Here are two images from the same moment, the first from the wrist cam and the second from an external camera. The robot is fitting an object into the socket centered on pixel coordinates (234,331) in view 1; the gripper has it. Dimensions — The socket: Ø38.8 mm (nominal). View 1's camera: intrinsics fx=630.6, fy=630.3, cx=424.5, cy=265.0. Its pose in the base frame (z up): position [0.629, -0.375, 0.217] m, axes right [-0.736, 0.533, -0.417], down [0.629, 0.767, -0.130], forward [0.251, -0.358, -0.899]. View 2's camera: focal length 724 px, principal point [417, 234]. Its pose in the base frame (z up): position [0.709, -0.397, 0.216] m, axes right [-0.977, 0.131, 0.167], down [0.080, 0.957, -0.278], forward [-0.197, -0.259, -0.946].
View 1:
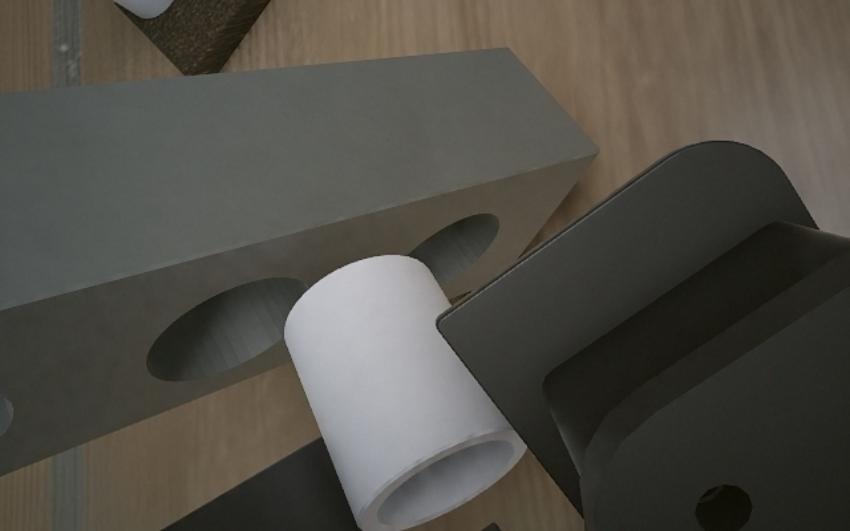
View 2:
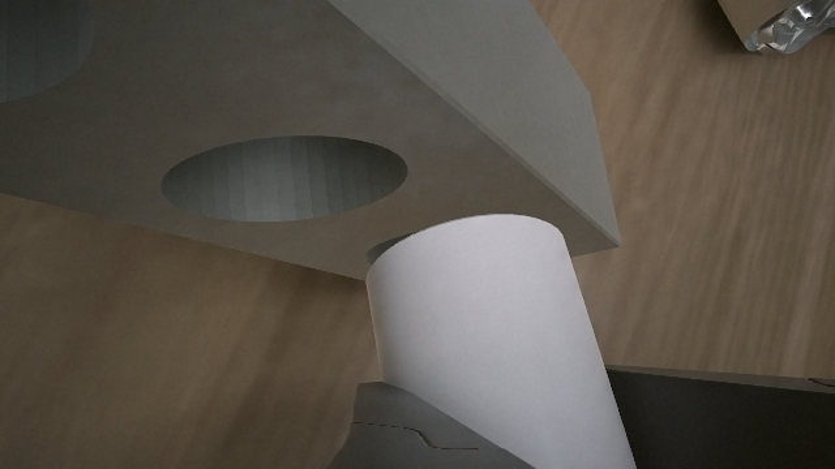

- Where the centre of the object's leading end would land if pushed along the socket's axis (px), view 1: [326, 255]
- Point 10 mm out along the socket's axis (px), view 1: [253, 368]
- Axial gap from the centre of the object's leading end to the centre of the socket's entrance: 15.2 mm
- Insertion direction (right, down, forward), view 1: [-0.53, -0.77, 0.36]
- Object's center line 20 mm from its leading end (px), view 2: [492, 379]
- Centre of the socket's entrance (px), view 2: [288, 185]
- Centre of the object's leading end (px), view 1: [361, 310]
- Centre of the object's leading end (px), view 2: [465, 265]

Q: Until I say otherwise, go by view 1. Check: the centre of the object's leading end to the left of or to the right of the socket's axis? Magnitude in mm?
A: Right, 25.8 mm

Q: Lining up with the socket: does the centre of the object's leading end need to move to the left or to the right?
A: Left
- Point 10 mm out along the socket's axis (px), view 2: [293, 244]

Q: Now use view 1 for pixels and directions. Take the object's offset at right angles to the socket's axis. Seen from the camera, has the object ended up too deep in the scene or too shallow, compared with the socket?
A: Too shallow

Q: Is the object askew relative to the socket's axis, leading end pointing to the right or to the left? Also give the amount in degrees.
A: Right, 6°
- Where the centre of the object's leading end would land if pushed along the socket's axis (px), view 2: [452, 180]

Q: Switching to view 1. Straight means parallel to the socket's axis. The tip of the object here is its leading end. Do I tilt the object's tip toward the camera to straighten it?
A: Yes.
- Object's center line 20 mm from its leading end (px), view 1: [399, 387]

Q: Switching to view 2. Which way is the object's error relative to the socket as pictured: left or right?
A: Right

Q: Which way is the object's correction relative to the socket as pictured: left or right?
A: Left
